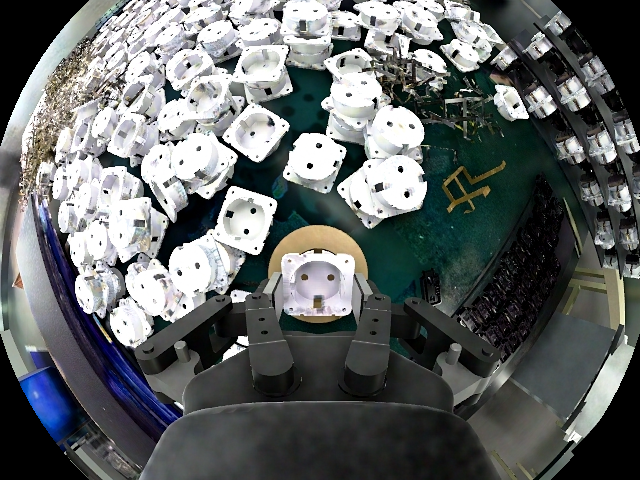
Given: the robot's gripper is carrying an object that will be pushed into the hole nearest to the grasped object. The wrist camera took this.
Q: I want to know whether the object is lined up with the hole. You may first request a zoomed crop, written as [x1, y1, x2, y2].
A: [240, 220, 350, 330]
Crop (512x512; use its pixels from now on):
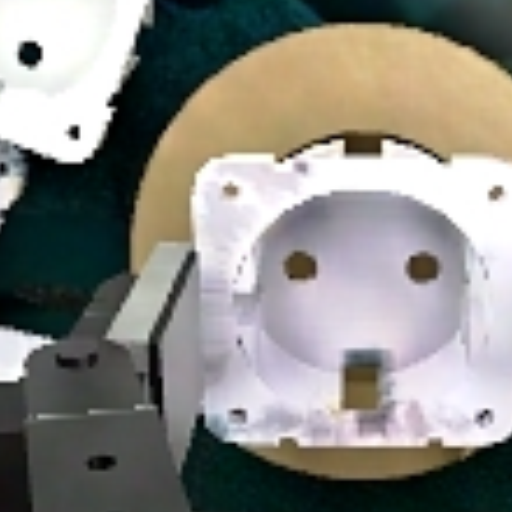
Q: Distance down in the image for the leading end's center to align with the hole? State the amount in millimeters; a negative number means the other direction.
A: 0
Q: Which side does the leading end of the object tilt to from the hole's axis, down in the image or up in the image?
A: up
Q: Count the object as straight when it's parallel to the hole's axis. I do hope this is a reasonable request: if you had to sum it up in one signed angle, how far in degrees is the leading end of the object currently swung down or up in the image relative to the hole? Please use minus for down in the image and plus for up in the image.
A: +12°
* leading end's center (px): (361, 264)
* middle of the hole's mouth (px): (362, 260)
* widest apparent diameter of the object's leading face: 260 px
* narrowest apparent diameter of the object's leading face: 240 px
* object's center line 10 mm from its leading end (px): (362, 289)
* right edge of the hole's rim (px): (491, 259)
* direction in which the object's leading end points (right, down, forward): [-0.01, -0.21, 0.98]
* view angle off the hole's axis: 9°
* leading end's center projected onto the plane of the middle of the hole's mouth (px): (362, 258)
